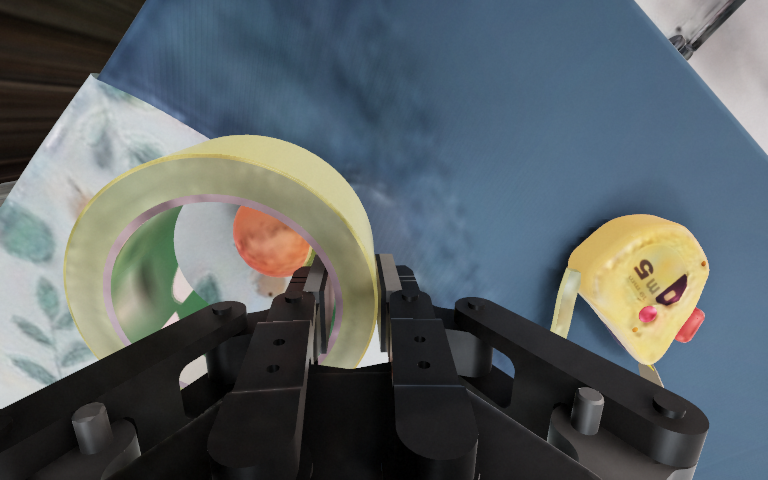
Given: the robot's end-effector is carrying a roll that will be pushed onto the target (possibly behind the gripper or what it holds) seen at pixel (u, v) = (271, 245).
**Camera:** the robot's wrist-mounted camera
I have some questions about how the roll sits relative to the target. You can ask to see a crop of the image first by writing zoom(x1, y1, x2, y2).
zoom(50, 110, 370, 430)
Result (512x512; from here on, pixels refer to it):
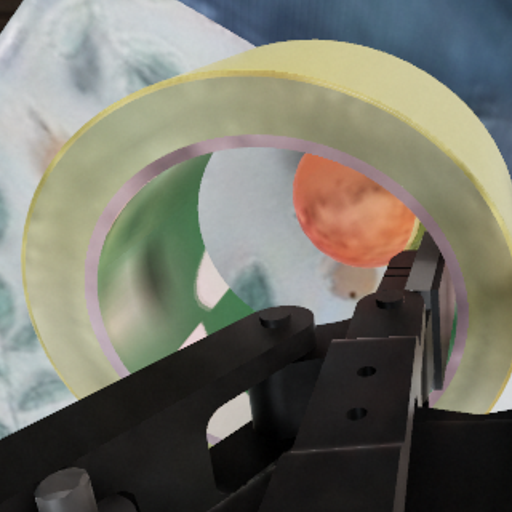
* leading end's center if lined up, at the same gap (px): (347, 227)
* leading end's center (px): (334, 227)
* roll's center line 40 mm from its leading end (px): (292, 298)
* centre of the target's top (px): (354, 217)
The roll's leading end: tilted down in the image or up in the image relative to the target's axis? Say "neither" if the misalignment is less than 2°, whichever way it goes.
up
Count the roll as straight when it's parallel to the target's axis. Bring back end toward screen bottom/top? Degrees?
Toward screen top, 4°
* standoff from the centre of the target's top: 9.5 mm
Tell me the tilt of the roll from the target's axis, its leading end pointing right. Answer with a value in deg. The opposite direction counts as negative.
0
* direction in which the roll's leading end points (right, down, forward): [-0.06, -0.37, 0.93]
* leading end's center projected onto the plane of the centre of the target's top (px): (342, 217)
